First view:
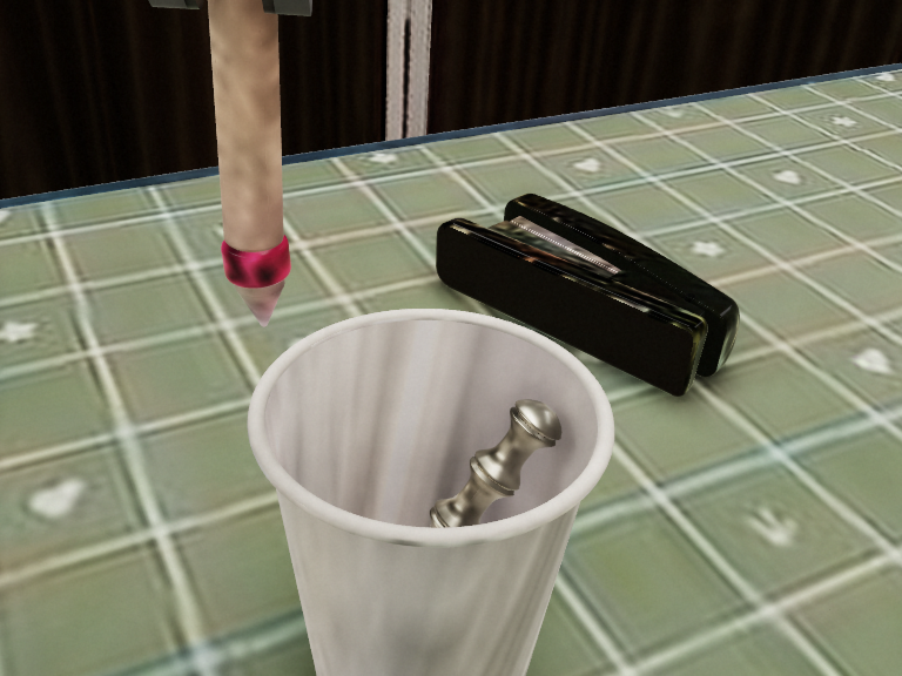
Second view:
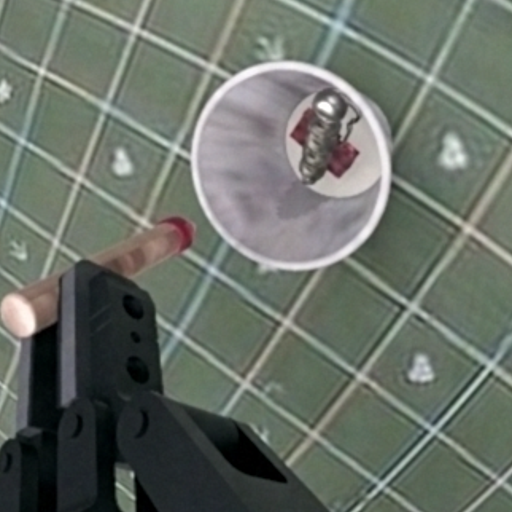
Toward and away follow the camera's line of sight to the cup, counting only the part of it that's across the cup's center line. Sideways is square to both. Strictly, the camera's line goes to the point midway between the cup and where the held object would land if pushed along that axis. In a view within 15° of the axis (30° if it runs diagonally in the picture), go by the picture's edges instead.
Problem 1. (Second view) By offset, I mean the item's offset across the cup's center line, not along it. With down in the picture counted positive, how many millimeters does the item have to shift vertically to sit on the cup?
-3.2 mm
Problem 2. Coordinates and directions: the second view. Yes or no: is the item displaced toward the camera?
No
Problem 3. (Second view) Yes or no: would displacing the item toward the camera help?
Yes
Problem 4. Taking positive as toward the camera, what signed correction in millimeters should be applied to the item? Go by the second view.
+32.8 mm
